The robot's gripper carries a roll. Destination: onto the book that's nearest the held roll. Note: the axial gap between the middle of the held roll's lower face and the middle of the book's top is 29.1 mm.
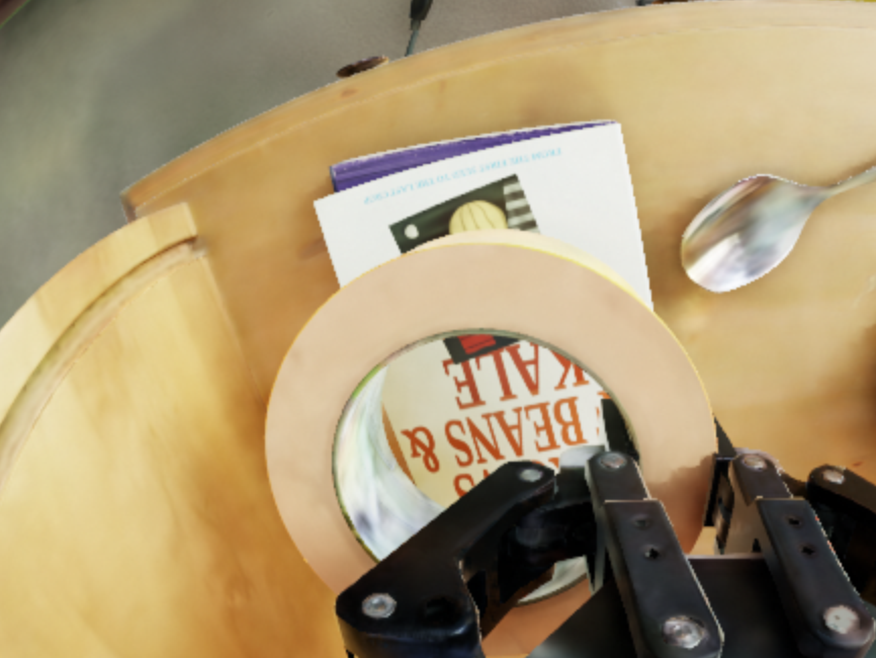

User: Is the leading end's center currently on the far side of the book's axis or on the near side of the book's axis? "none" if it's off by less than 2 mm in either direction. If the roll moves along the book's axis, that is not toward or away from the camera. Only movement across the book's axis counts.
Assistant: near side

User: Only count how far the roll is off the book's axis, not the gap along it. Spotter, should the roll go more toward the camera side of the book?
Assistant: No

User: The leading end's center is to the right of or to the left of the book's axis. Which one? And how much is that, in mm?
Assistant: left, 7.2 mm

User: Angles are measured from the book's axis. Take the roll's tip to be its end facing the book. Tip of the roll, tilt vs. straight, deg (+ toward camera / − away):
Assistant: -5.4°

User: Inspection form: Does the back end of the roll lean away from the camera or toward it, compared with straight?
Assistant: The back end leans 5.4° toward the camera.
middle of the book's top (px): [521, 393]
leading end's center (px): [496, 417]
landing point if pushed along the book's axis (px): [503, 381]
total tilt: 5.4°
